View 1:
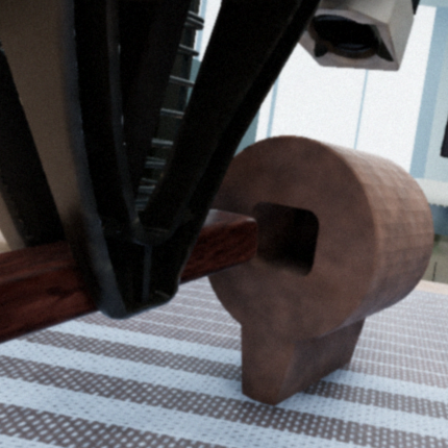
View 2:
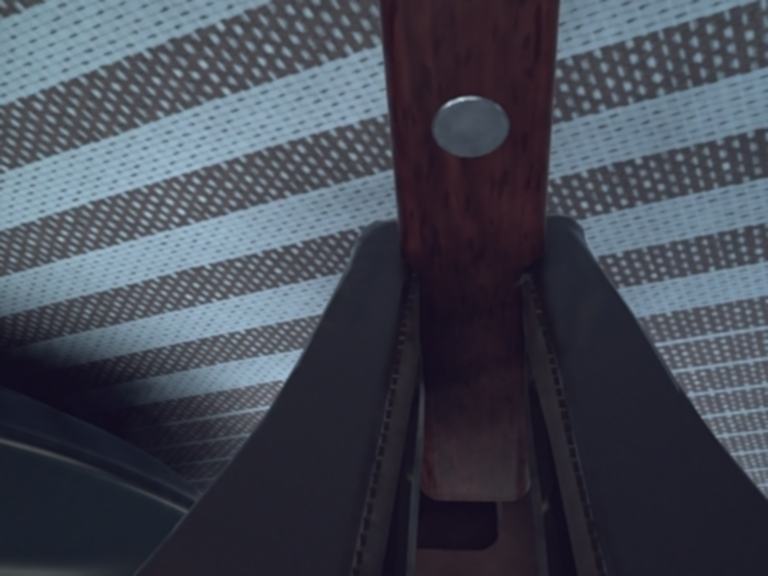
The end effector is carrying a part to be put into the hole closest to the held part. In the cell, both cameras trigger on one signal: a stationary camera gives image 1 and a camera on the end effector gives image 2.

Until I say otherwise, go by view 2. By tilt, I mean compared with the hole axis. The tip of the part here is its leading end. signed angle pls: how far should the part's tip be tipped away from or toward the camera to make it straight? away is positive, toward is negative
+7.8°
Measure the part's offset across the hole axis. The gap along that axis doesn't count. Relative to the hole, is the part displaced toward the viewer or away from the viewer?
Toward the viewer
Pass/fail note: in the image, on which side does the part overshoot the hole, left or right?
Right
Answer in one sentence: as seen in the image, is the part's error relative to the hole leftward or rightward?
Its error is rightward.
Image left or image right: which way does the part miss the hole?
Image right
